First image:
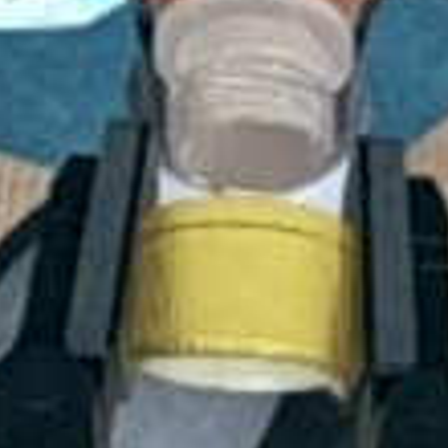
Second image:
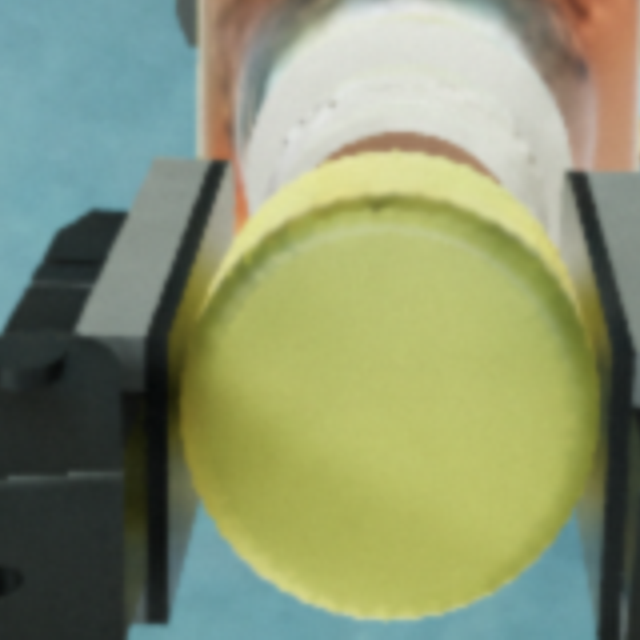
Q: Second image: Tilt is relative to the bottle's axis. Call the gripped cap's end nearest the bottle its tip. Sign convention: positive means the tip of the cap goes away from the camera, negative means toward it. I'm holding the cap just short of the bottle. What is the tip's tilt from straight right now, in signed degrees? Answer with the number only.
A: 7.7
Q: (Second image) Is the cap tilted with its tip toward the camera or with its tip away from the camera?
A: It's tilted 7.7° with its tip away from the camera.
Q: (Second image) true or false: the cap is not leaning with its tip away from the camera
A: false
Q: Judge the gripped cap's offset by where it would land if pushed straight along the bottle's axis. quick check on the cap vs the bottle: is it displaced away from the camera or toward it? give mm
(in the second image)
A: away from the camera, 2.5 mm
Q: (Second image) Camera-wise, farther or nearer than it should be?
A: Farther
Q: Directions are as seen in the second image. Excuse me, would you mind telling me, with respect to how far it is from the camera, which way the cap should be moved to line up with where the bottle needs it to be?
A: Nearer the camera
